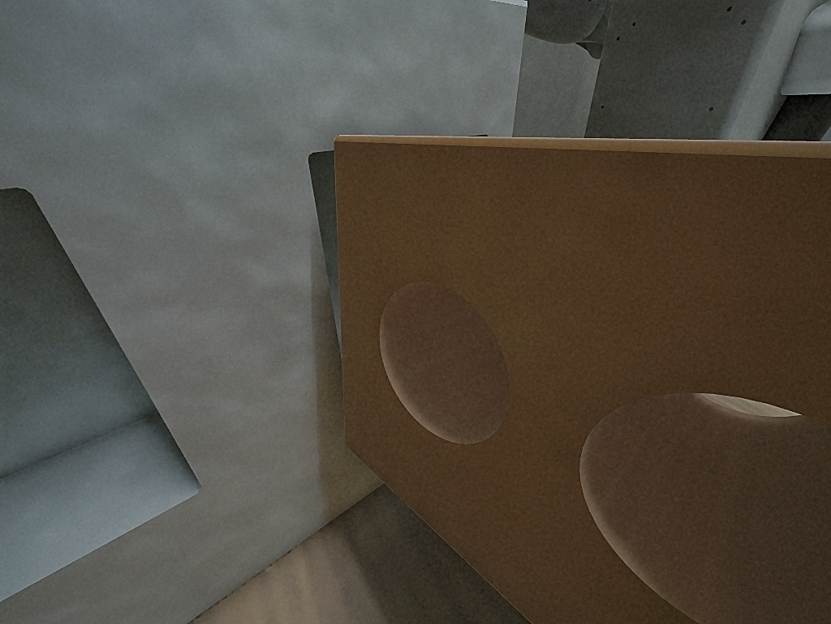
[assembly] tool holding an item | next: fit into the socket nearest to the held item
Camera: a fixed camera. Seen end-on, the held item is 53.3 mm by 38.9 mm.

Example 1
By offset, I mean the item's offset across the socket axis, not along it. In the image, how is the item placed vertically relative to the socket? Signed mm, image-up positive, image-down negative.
-2 mm
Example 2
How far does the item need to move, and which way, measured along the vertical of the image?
2 mm toward the top
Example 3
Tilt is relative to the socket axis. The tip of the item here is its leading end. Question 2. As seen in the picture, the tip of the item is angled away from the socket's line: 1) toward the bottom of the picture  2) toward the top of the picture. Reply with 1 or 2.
1
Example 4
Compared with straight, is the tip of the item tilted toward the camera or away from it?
The tip is tilted 4° toward the camera.
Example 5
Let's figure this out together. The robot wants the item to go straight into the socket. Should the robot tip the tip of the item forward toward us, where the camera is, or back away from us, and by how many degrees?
Back away from us, 4 degrees.
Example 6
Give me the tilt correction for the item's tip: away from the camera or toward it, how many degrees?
Away from the camera, 4°
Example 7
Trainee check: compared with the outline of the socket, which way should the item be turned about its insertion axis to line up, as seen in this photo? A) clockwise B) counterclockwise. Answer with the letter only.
B
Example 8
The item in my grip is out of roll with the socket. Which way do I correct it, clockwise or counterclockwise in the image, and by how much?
Counterclockwise, by 8°.
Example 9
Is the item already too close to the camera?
Yes
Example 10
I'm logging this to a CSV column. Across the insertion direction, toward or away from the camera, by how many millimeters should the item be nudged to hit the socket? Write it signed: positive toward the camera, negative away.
-4
